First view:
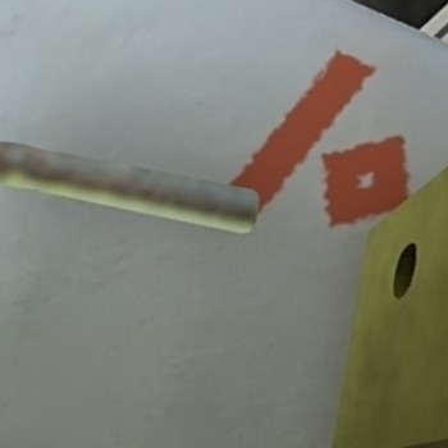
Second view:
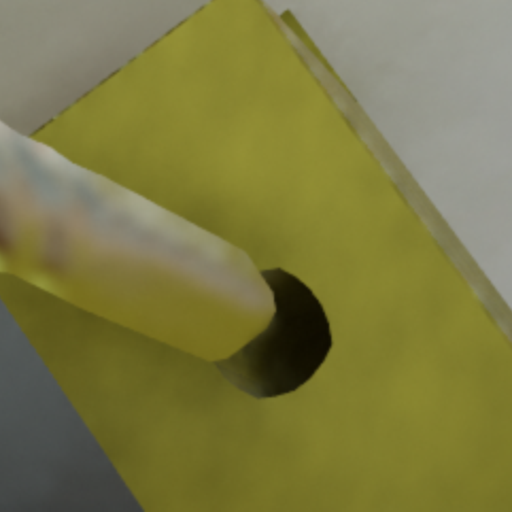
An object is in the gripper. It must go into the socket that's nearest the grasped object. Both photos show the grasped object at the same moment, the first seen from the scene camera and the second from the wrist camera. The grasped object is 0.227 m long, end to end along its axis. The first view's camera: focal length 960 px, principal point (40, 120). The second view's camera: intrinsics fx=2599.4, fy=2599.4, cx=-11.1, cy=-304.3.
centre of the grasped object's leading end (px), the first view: (255, 213)
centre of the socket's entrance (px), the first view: (404, 270)
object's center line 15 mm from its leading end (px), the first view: (140, 189)
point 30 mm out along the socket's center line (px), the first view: (178, 204)
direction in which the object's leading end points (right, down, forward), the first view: [0.97, 0.19, -0.12]
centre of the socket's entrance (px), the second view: (269, 332)
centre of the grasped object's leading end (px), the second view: (225, 304)
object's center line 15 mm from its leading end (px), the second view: (128, 258)
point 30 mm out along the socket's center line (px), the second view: (140, 258)
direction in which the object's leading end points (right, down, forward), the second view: [0.39, 0.35, 0.85]
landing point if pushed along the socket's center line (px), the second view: (303, 349)
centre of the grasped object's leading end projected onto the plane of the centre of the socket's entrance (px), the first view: (412, 258)
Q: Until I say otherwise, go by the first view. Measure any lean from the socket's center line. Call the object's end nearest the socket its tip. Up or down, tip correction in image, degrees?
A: Down 5°
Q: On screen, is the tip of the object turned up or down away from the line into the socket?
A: up
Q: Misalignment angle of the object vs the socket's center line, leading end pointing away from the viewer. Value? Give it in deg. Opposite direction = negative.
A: -2
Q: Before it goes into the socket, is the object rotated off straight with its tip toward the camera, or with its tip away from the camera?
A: It's rotated with its tip toward the camera.
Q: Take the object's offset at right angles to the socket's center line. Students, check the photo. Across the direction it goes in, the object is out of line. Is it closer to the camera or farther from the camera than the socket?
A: Closer
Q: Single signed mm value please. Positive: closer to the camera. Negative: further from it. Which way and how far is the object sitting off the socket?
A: 1.5
